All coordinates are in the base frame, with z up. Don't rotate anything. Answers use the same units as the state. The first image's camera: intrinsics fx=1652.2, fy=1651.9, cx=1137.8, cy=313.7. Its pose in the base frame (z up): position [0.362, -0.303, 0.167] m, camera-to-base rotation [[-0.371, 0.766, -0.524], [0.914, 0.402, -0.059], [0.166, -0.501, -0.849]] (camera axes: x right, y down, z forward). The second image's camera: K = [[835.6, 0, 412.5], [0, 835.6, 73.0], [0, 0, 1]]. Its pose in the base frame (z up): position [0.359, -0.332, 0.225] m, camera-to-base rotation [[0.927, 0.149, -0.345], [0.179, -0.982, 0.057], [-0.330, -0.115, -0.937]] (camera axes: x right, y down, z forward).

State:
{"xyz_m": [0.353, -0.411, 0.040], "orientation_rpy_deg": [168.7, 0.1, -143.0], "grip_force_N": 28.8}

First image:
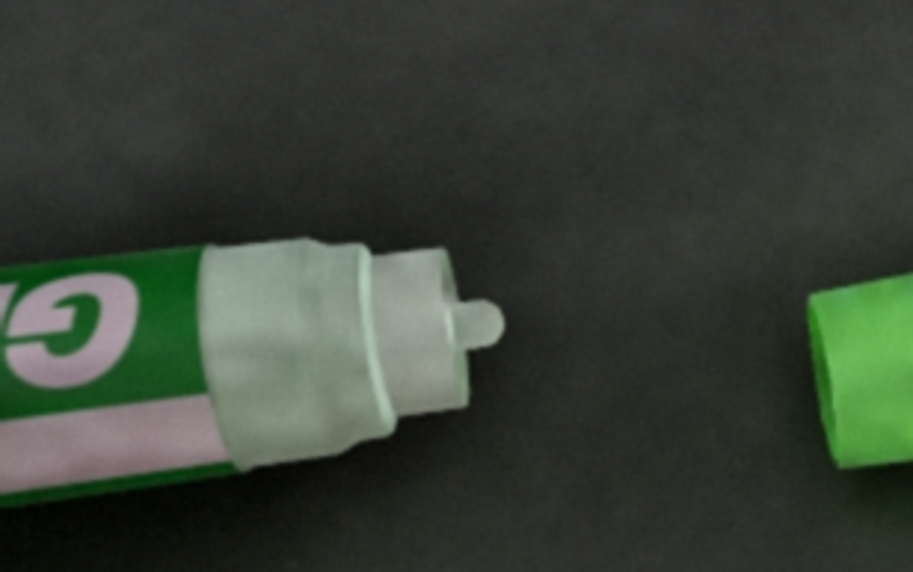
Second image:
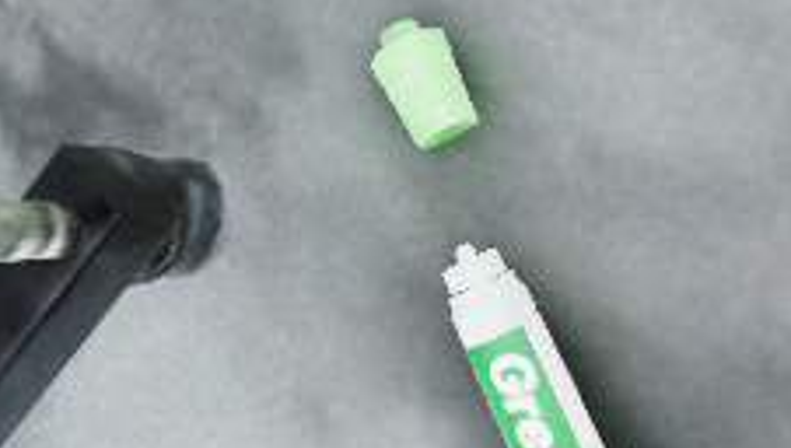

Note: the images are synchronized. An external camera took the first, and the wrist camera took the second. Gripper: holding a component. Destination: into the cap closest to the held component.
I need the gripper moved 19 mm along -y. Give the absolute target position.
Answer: [0.353, -0.430, 0.040]
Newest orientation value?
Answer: [168.7, 0.1, -143.0]
